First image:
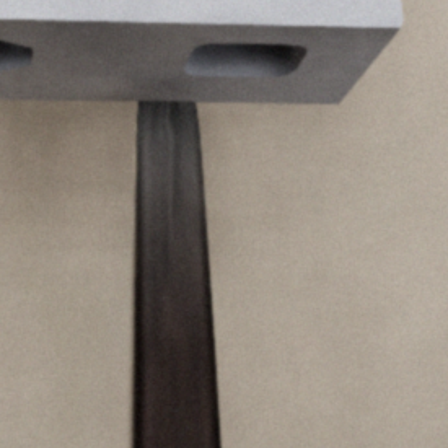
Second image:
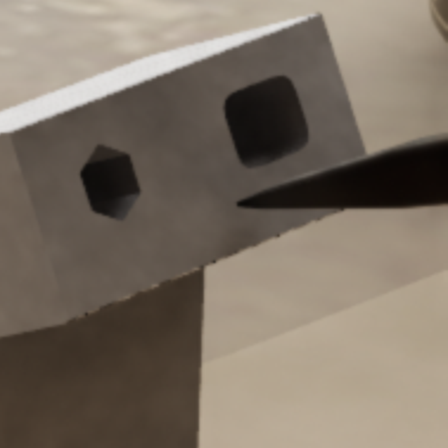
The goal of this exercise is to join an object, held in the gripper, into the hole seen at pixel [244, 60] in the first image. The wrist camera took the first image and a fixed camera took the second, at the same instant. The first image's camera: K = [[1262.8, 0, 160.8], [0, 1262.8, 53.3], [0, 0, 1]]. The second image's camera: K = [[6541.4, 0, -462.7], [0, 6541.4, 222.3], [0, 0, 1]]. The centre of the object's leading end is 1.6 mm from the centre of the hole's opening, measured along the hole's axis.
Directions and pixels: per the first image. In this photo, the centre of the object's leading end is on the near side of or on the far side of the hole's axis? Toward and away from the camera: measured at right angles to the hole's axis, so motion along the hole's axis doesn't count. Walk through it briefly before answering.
The first image: leading end at (167, 102), hole at (244, 60)
The second image: leading end at (255, 197), hole at (266, 121)
Let g be the gap along the axis, d the offset away from the first image's camera, and s the offset to the right in the first image
s ≈ -7.1 mm
In the first image it looks 3.2 mm out along the axis: 0.93 g + 0.36 d + 0.01 s = 3.2
In the second image it looks 6.8 mm across the axis (down is positive): 0.96 d - 0.3 s = 6.8
Solving: g = 1.6 mm, d = 4.9 mm
Final answer: Far side
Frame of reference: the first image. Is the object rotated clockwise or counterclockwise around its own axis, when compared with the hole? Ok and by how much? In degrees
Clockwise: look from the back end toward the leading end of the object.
Counterclockwise, 1°
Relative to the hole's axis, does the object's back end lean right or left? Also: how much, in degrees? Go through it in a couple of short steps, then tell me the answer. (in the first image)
Leading end at (167, 102)
20 mm back along its center line: (171, 327)
If it were straight, that would be at (176, 325)
The difference has a component of 5.3 px left
At about 11.8 px/mm, that's 5.3 / 11.8 = 0.4 mm
Its back end leans asin(0.4 / 20) = 1° that way, so its leading end points right
Final answer: Left, 1°
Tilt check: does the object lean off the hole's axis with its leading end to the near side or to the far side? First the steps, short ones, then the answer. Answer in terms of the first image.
If it were straight, the object would be seen about 70° from end-on
It's seen about 73° from end-on
Its back end leans 73 - 70 = 3° to the far side, so its leading end points to the near side
Final answer: Near side
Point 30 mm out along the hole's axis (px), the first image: (269, 418)
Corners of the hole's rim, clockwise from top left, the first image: (195, 42), (312, 45), (290, 77), (180, 75)
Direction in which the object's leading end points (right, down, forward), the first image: [-0.02, -0.94, 0.33]
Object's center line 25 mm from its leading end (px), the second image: (436, 169)
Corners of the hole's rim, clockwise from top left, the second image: (219, 97), (289, 70), (313, 145), (243, 173)
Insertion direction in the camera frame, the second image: [-0.58, 0.15, 0.80]
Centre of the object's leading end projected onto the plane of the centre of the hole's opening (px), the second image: (244, 199)
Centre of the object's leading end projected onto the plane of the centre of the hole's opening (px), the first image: (166, 85)
